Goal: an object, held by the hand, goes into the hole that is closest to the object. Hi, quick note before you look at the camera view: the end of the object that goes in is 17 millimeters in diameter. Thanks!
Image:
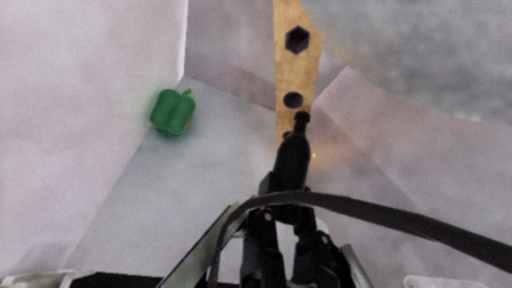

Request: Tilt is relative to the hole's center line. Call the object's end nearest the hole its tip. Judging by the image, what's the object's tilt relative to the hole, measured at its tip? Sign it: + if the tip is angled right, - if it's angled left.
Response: 5°
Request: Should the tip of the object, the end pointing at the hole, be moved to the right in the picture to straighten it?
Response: No
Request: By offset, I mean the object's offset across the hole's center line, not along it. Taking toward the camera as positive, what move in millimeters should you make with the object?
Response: 9 mm
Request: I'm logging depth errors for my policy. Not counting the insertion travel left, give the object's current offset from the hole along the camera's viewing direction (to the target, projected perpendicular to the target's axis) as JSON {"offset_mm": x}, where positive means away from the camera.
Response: {"offset_mm": 9}
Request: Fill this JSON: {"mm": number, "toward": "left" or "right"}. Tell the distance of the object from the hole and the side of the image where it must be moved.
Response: {"mm": 12, "toward": "left"}
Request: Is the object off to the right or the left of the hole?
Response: It's off to the right.
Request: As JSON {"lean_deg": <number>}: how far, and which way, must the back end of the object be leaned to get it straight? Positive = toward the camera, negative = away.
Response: {"lean_deg": 14}
